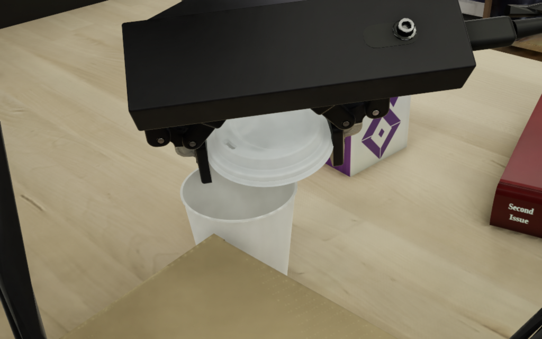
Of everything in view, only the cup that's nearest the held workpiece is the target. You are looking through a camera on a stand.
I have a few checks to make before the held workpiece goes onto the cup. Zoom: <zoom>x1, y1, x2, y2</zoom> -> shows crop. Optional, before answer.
<zoom>70, 0, 400, 330</zoom>
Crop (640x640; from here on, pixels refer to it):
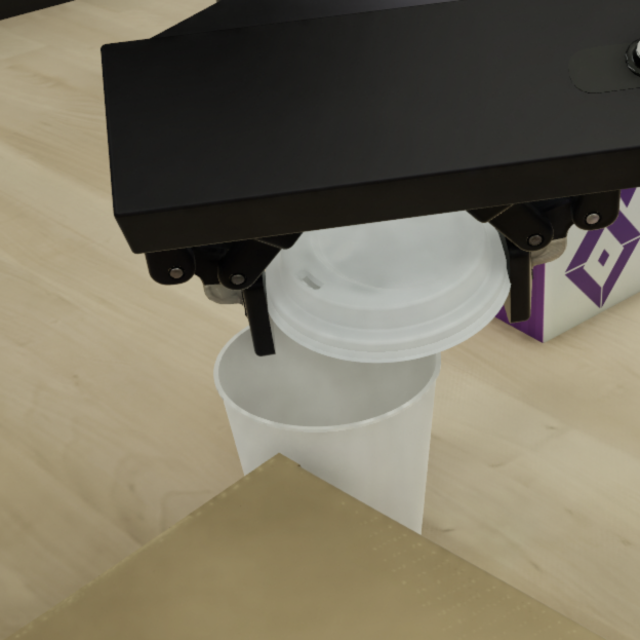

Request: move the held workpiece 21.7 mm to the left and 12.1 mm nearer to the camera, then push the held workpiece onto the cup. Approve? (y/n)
No. Swing the held workpiece's back end 2° to the right and 10° further from the camera, pivoting on its bottom. Then make that move, and guide it straight on.

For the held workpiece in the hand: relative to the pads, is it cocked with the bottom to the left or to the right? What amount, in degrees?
0°
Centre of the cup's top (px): (327, 361)
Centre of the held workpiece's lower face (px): (386, 275)
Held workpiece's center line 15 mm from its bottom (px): (383, 240)
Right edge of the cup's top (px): (441, 353)
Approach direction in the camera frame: [0.04, 0.85, 0.53]
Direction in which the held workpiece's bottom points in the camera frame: [0.07, 0.73, 0.68]
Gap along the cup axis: 24.4 mm
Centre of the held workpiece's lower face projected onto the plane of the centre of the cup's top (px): (389, 337)
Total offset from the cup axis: 24.9 mm
